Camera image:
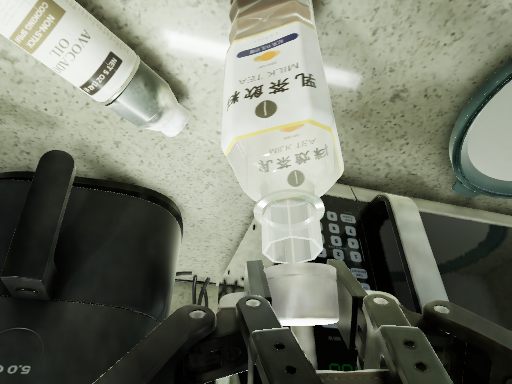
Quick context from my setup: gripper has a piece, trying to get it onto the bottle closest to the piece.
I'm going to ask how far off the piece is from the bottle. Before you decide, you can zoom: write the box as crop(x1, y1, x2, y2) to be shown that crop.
crop(200, 200, 340, 340)
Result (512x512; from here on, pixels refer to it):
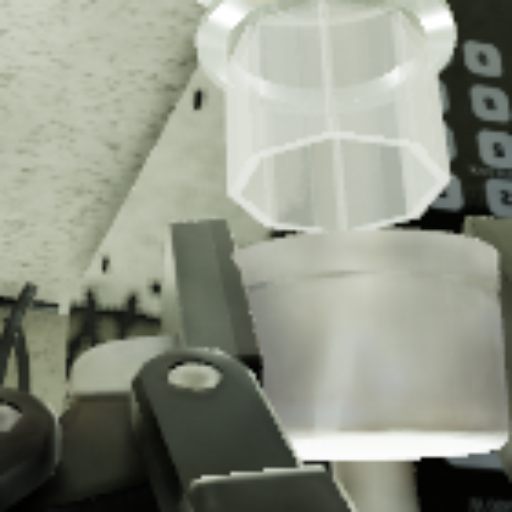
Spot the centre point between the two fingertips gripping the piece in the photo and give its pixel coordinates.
(340, 291)
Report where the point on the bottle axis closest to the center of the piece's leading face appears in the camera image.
(342, 243)
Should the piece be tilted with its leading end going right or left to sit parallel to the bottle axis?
Left
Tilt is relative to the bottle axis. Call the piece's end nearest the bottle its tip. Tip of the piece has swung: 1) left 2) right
2
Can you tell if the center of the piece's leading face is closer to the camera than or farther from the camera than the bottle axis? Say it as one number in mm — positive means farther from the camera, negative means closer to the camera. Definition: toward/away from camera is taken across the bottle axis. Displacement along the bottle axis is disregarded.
3.1
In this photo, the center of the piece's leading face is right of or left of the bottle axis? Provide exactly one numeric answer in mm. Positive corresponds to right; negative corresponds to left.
2.0
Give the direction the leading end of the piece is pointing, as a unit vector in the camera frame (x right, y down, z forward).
[-0.01, -0.93, 0.38]
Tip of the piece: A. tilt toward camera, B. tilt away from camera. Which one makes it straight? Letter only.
B
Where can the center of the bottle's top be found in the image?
(337, 187)
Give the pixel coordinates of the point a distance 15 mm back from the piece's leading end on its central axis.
(367, 386)
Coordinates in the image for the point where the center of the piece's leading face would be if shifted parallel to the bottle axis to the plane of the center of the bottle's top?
(355, 198)
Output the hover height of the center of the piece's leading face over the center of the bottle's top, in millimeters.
7.3
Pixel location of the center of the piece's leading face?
(360, 254)
